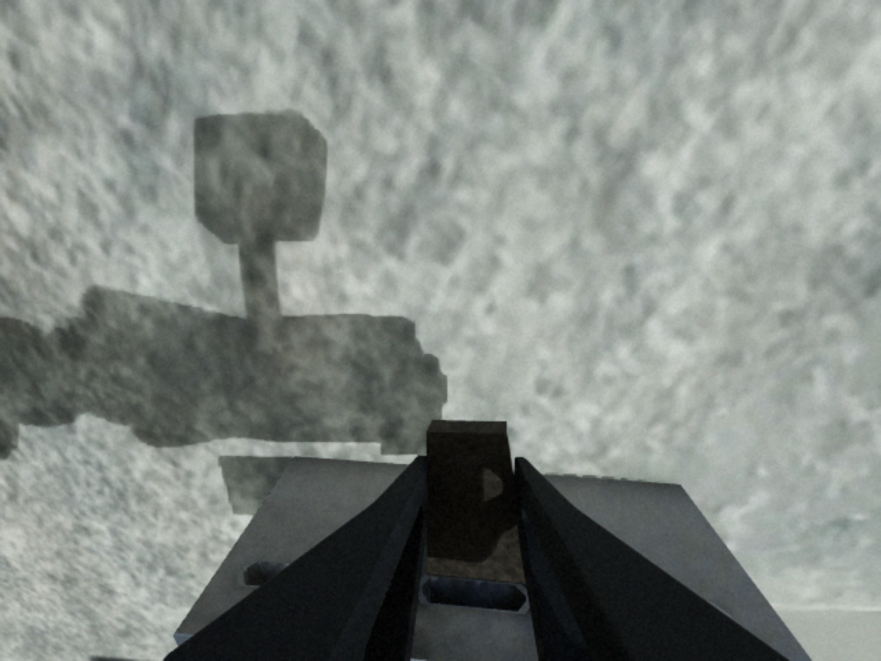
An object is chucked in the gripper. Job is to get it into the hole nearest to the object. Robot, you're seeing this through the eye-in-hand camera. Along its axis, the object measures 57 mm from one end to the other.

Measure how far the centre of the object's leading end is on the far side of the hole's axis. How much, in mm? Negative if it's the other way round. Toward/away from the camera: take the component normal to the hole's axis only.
1
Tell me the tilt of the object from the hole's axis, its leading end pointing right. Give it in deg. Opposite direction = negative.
6
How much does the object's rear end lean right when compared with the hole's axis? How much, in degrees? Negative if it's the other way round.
-6
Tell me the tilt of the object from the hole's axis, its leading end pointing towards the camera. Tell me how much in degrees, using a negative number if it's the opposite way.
9
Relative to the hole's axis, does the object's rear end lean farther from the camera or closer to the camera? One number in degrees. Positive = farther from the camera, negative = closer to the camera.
9
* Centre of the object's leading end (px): [475, 577]
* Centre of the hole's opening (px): [473, 593]
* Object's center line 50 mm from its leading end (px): [469, 444]
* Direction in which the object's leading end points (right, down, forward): [0.06, 0.98, 0.20]
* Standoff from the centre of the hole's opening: 8 mm
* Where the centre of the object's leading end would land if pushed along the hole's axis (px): [474, 591]
